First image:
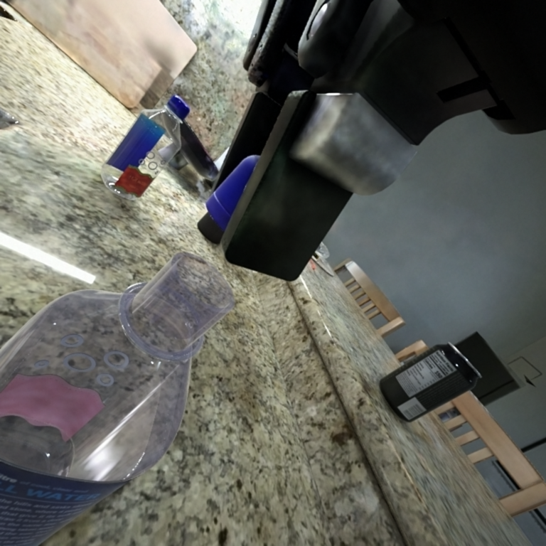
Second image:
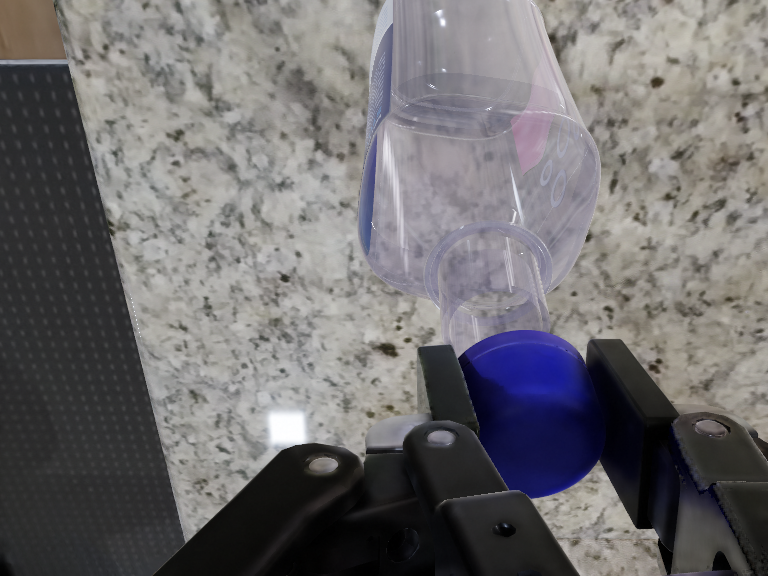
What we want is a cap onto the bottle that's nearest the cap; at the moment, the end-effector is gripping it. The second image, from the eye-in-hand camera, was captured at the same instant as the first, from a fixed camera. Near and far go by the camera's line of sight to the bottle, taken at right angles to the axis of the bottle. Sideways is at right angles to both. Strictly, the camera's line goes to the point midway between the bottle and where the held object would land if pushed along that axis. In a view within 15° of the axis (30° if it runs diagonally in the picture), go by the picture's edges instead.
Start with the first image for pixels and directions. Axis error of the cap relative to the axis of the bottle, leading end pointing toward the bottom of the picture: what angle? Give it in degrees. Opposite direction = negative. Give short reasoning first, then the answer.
Leading end at (245, 236)
10 mm back along its center line: (267, 212)
If it were straight, that would be at (268, 214)
The difference has a component of 1.9 px toward the top of the picture
At about 3.36 px/mm, that's 1.9 / 3.36 = 0.6 mm
Its tail end leans asin(0.6 / 10) = 3° that way, so its leading end points toward the bottom of the picture
Answer: 3

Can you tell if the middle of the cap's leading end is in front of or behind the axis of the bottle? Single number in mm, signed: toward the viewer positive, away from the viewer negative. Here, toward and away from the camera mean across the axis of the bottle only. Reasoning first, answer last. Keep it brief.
The first image: leading end at (245, 236), bottle at (205, 281)
The second image: leading end at (515, 386), bottle at (495, 328)
Let g be the gap along the axis, d the offset away from the first image's camera, and s the offset downward in the first image
s ≈ -1.4 mm
In the first image it looks 18.2 mm out along the axis: 0.88 g + 0.47 d = 18.2
In the second image it looks 2.3 mm across the axis (right is positive): 0.79 d - 0.61 s = 2.3
Solving: g = 19.7 mm, d = 1.8 mm
Answer: -1.8

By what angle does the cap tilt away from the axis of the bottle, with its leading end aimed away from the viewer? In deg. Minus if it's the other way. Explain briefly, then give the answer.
If it were straight, the cap would be seen about 75° from end-on
It's seen about 78° from end-on
Its tail end leans 78 - 75 = 3° away from the viewer, so its leading end points toward the viewer
Answer: -3
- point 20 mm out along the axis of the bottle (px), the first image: (248, 240)
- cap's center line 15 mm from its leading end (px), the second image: (529, 437)
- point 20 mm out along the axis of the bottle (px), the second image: (504, 388)
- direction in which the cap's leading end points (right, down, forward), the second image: [-0.05, -0.57, 0.82]
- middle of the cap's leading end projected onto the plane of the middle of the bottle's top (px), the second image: (505, 327)
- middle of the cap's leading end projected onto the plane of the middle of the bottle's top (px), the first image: (204, 276)

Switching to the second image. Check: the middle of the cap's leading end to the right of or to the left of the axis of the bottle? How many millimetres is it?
2.3 mm right
